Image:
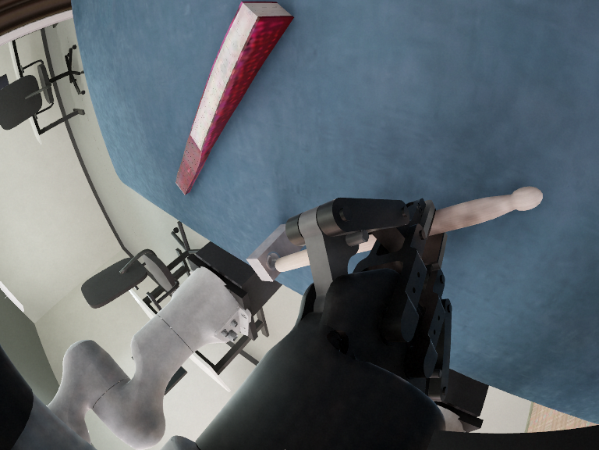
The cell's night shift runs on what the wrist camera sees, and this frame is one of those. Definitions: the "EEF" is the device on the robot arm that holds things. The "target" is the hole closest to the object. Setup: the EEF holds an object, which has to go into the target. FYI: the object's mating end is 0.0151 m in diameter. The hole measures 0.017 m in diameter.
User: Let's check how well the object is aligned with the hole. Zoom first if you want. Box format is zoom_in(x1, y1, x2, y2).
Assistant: zoom_in(230, 220, 330, 320)
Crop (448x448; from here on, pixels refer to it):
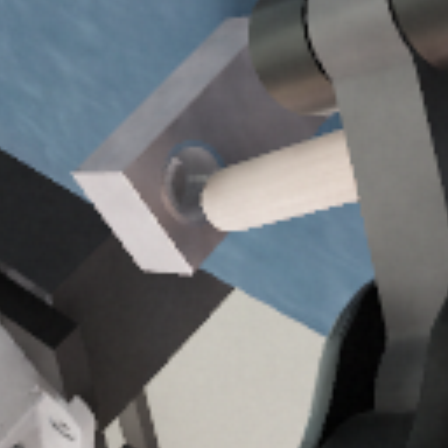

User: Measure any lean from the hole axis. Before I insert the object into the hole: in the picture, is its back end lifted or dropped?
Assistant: Lifted

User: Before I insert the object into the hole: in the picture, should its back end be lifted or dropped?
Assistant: Dropped

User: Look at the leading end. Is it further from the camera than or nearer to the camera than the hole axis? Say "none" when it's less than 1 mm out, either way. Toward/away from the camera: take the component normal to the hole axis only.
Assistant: Further

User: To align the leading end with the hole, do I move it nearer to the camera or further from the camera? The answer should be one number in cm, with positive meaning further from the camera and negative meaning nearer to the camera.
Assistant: -0.40

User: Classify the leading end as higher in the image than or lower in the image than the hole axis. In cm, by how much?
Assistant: Lower, 0.44 cm

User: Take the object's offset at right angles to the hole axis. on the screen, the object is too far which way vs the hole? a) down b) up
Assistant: a

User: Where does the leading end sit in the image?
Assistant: (223, 202)

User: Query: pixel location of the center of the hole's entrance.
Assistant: (194, 183)

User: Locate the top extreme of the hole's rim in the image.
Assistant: (194, 146)

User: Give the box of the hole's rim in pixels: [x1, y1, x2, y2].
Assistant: [165, 146, 223, 219]

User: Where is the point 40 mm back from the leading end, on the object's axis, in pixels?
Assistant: (335, 174)

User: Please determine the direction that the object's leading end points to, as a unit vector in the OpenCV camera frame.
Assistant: [-0.64, 0.25, 0.73]

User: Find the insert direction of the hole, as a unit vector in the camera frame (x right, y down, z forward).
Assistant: [-0.68, 0.10, 0.73]

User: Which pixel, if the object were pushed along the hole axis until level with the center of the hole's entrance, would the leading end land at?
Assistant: (208, 201)

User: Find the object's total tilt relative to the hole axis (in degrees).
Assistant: 8.8°
